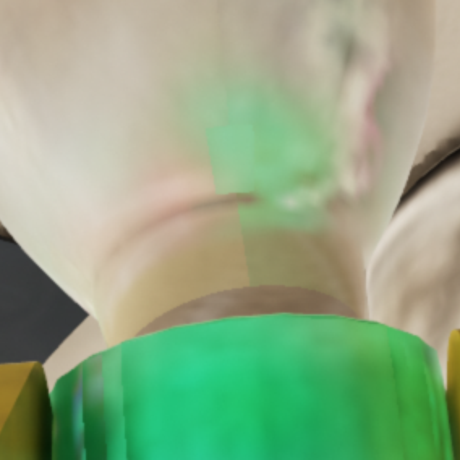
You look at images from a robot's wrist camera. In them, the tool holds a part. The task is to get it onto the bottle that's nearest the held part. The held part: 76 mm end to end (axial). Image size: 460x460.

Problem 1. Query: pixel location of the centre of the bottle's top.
[242, 360]

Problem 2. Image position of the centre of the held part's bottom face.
[245, 381]

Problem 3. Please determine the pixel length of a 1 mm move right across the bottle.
10.4

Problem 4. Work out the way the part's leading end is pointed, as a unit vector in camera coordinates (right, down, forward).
[-0.10, -0.85, 0.52]

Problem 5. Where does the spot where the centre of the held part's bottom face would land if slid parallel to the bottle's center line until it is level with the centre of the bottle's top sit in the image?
[226, 272]

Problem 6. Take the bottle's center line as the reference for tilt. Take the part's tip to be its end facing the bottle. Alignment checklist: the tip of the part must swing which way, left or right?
left

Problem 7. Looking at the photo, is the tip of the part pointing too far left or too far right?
It's pointing too far right.

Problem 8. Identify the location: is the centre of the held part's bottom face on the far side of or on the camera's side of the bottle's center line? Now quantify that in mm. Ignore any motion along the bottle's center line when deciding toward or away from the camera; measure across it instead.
camera's side, 14.7 mm

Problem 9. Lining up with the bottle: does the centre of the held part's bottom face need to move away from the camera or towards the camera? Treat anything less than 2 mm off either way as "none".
away

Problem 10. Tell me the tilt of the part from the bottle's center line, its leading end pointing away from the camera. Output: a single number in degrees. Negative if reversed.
-12

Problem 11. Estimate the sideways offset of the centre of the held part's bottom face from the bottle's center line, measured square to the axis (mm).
14.7 mm
